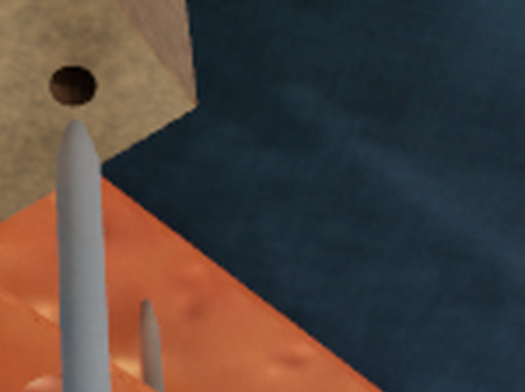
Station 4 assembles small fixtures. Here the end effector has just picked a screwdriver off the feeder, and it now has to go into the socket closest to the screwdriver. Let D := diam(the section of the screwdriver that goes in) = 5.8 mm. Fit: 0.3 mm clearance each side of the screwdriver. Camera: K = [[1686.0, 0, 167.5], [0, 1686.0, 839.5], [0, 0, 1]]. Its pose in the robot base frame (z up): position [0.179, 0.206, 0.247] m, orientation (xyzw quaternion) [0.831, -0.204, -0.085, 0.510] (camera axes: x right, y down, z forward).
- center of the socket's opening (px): [72, 86]
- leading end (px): [75, 128]
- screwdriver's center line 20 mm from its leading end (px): [80, 233]
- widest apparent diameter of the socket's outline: 48 px
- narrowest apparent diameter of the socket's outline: 41 px
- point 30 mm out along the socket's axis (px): [83, 249]
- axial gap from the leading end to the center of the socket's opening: 6.1 mm
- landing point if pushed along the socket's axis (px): [73, 96]
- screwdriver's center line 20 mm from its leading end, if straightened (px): [82, 237]
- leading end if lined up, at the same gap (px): [74, 118]
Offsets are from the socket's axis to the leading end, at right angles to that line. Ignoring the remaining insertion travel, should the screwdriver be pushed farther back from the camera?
No.
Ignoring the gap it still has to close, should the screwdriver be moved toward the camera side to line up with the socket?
Yes
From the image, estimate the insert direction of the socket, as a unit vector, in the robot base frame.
[0.00, 0.00, -1.00]
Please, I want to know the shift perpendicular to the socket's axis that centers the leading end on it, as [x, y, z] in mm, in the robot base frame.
[0.6, 1.4, 0.0]
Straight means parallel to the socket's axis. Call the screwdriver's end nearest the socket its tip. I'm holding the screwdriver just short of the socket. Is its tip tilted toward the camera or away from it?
Away from the camera.
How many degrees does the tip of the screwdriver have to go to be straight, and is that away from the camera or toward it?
2°, toward the camera
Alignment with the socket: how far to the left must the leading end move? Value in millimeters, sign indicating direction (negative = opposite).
+0.1
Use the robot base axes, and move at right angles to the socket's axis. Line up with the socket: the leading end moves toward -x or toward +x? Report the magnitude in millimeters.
0.6 mm +x
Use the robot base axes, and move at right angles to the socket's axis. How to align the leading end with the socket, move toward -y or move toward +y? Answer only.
+y
